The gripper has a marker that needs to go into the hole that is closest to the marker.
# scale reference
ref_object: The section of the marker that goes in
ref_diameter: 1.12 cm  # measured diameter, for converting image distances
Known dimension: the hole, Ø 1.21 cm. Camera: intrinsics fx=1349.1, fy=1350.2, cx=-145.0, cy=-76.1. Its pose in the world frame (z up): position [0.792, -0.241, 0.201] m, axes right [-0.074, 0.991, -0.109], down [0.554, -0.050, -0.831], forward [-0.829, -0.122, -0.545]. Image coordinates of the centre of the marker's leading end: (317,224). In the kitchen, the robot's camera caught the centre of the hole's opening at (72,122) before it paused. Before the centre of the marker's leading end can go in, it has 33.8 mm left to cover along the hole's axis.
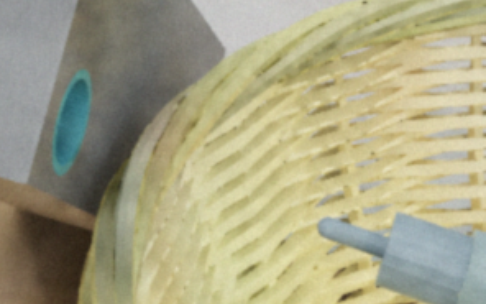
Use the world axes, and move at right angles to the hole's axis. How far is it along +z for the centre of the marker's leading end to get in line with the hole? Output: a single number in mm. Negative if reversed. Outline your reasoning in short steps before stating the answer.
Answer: Move down in the image ≈ -4.4 mm, along [0.64, -0.29, -0.71]
Move farther from the camera ≈ 3.0 mm, along [-0.65, 0.29, -0.71]
z: -4.4 × -0.71 + 3.0 × -0.71 = 1.0 mm
=> +1.0

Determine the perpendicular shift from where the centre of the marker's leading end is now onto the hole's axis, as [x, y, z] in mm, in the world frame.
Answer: [-4.8, 2.2, 1.0]

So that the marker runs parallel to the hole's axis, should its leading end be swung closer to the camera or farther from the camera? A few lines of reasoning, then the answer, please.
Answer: If it were straight, the marker would be seen about 84° from end-on
It's seen about 89° from end-on
Its rear end leans 89 - 84 = 5° farther from the camera, so its leading end points closer to the camera
=> Farther

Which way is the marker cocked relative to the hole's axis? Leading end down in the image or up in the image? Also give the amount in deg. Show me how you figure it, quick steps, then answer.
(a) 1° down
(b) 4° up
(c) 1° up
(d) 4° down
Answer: Leading end at (317,224)
10 mm back along its center line: (402,253)
If it were straight, that would be at (403,247)
The difference has a component of 6.3 px down in the image
At about 8.45 px/mm, that's 6.3 / 8.45 = 0.7 mm
Its rear end leans asin(0.7 / 10) = 4° that way, so its leading end points up in the image
=> b

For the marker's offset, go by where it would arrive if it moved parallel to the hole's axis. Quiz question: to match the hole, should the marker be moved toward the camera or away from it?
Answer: Away from it

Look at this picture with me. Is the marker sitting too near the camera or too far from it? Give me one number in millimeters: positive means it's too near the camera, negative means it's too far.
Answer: +3.0 mm

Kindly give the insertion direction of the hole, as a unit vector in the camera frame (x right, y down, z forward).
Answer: [-0.87, -0.18, 0.45]

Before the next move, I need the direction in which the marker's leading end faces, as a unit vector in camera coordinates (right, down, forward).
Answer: [-0.88, -0.27, 0.38]

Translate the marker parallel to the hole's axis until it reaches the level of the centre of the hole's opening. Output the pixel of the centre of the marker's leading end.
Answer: (58,152)
